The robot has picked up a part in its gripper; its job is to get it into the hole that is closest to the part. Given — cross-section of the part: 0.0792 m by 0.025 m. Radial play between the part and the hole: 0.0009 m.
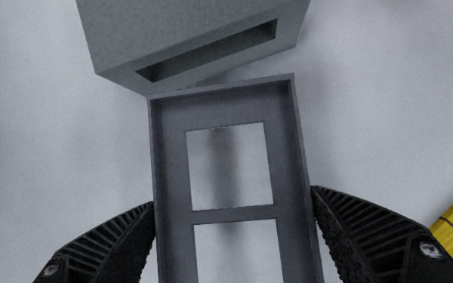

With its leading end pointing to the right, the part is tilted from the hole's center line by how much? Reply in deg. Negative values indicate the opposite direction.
11
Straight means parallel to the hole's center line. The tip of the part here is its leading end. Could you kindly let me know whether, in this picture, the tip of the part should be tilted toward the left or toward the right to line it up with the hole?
The tip should be tilted toward the left.
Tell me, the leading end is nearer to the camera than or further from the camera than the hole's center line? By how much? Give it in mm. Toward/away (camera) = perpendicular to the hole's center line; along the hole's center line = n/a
0 mm
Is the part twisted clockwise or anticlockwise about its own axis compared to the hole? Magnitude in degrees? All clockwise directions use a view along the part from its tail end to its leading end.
Clockwise, 1°
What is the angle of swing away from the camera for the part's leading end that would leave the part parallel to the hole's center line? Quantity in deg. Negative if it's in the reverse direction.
-3
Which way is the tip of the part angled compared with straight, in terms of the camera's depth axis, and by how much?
Away from the camera, 3°
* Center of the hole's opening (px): (208, 54)
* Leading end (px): (220, 90)
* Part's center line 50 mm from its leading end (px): (229, 179)
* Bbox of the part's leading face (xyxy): [145, 72, 294, 105]
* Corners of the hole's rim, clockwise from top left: (134, 71), (277, 17), (275, 38), (152, 83)
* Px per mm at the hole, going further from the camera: 0.7
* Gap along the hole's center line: 23 mm
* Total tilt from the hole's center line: 12°
